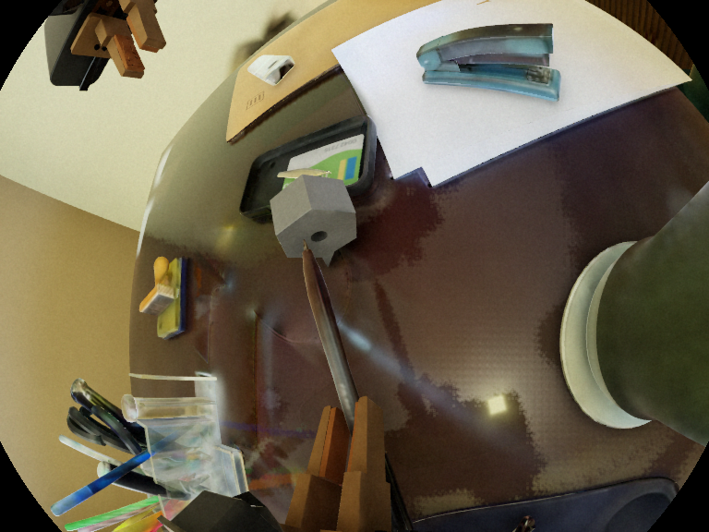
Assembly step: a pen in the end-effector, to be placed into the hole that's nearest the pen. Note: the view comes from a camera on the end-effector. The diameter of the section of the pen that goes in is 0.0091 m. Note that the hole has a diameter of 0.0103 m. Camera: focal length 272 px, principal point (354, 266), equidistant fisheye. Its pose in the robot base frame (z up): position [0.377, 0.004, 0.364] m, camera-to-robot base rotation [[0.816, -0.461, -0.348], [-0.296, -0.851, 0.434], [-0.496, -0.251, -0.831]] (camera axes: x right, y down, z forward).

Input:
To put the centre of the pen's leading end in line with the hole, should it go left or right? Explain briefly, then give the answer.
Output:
Leading end at (303, 239), hole at (319, 236)
Gap along the axis ≈ 2.3 mm
Pushed straight in, it lands at (303, 236)
Its miss has a component of 15.6 px left
Scale that way ≈ 1.73 px/mm
Offset = 15.6 / 1.73 = 9.0 mm
Answer: Right
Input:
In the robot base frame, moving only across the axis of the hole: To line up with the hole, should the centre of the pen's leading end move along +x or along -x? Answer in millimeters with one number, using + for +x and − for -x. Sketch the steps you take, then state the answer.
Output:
Move right ≈ 9.0 mm, along [0.86, 0.00, -0.51]
Move farther from the camera ≈ 4.4 mm, along [-0.51, 0.00, -0.86]
x: 9.0 × 0.86 + 4.4 × -0.51 = 5.5 mm
Answer: 5.5
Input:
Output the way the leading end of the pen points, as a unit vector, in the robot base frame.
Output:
[0.01, 1.00, 0.02]
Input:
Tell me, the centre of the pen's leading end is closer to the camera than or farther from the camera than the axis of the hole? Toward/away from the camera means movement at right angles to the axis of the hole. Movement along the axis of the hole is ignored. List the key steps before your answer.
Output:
Leading end at (303, 239), hole at (319, 236)
Gap along the axis ≈ 2.3 mm
Pushed straight in, it lands at (303, 236)
Its miss has a component of 4.3 px closer to the camera
Scale that way ≈ 0.97 px/mm
Offset = 4.3 / 0.97 = 4.4 mm
Answer: Closer
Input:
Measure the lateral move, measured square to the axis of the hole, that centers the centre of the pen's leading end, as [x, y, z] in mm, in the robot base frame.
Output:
[5.5, 0.0, -8.4]
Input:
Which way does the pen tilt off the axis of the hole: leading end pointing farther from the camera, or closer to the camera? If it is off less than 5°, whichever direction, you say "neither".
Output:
neither
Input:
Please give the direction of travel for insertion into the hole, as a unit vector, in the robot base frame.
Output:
[0.00, 1.00, 0.00]
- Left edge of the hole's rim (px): (310, 238)
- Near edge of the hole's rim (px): (318, 231)
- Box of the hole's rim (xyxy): [310, 231, 327, 241]
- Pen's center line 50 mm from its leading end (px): (326, 323)
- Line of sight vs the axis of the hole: 56°
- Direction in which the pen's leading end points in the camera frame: [-0.30, -0.86, 0.41]
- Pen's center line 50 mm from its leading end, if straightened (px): (326, 322)
